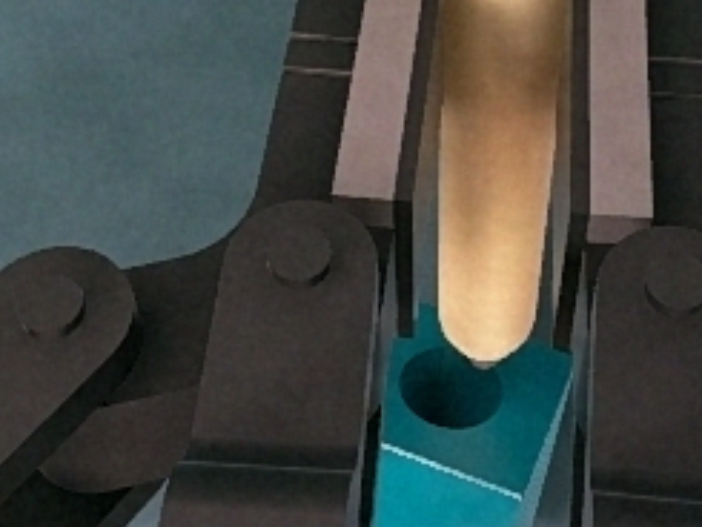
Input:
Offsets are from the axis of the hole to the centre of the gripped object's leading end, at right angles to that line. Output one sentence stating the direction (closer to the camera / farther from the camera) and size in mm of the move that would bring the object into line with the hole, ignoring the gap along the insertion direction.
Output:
Move it 4.6 mm closer to the camera.
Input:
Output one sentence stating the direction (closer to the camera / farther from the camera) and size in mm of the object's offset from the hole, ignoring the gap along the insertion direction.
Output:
The object is 4.6 mm farther from the camera.
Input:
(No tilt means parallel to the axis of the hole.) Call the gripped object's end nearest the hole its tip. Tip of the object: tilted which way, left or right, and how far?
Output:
4° to the right
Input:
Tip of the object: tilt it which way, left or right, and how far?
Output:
4° to the left
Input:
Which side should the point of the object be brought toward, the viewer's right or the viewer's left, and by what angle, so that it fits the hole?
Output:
The viewer's left, 4°
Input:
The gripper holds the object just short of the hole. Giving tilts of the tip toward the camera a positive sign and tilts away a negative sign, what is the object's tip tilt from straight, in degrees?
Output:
-14°
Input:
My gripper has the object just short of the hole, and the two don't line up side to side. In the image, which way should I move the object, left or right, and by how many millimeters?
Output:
Left, 3.6 mm
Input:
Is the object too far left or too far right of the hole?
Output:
right
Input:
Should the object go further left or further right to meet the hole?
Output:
left
